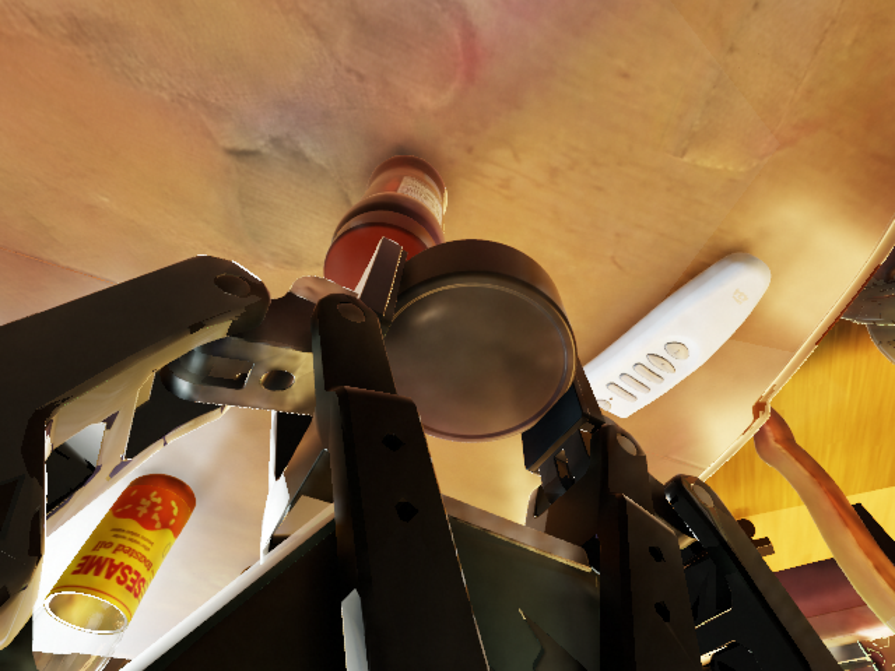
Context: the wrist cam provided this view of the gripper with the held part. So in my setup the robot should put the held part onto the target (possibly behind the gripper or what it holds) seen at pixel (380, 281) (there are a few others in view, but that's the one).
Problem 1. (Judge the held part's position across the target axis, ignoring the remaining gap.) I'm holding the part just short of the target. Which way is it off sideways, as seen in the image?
Right.
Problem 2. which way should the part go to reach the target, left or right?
left
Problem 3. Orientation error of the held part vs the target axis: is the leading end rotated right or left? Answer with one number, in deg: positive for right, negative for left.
+1
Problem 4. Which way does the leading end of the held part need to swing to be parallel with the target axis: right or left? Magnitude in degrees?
left, 1°
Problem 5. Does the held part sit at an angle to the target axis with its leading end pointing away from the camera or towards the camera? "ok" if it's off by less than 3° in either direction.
ok
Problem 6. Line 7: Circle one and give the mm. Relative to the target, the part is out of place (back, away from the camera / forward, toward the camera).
Forward, toward the camera, 9.5 mm
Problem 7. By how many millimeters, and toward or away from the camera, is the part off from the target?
9.5 mm toward the camera.
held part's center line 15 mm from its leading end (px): (470, 359)
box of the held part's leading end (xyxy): [377, 238, 562, 396]
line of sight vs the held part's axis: 33°
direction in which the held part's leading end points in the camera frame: [0.03, -0.55, 0.83]
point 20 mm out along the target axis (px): (372, 310)
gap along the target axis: 38.3 mm
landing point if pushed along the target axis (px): (465, 267)
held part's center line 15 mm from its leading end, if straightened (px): (472, 358)
